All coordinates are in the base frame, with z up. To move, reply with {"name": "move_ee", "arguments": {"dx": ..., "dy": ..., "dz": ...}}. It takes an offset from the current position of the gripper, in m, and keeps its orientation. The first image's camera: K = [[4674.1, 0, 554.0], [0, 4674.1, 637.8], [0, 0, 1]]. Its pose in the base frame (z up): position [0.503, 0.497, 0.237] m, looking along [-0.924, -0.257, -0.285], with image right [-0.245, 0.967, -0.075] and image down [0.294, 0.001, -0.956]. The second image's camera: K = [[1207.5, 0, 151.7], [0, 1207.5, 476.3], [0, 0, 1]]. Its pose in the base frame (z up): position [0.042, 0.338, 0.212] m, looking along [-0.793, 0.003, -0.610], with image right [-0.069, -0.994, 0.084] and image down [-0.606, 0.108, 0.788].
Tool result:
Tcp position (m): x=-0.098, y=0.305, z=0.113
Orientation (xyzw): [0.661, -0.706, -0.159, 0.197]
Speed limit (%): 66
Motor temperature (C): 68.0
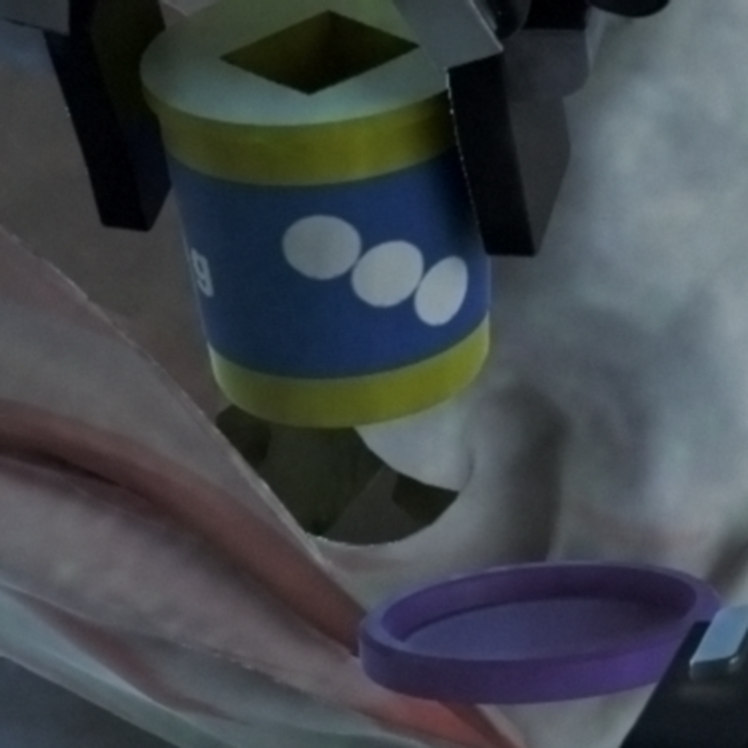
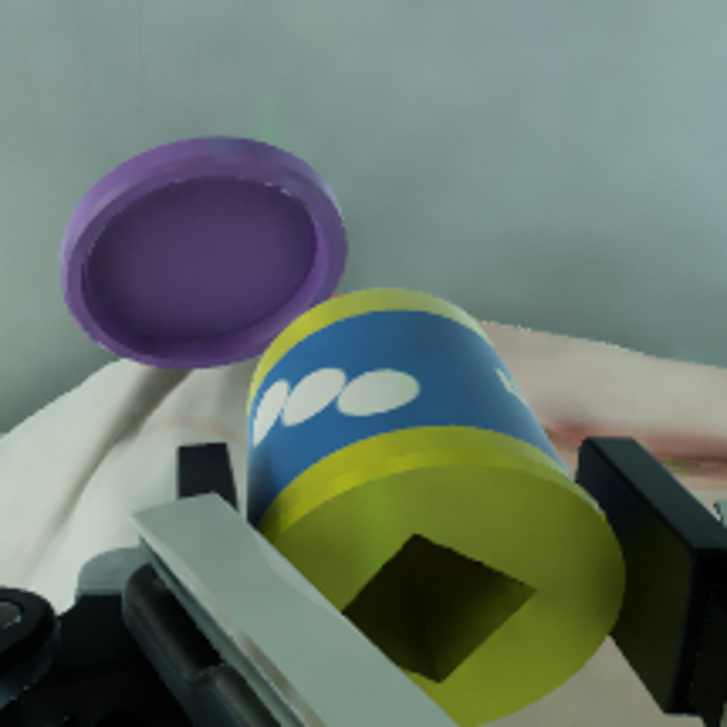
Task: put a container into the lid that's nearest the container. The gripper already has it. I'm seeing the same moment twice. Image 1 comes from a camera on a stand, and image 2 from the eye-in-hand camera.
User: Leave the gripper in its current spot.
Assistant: {"name": "move_ee", "arguments": {"dx": 0.000, "dy": 0.000, "dz": 0.000}}
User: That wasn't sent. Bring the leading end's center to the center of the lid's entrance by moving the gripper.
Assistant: {"name": "move_ee", "arguments": {"dx": -0.008, "dy": 0.022, "dz": -0.038}}
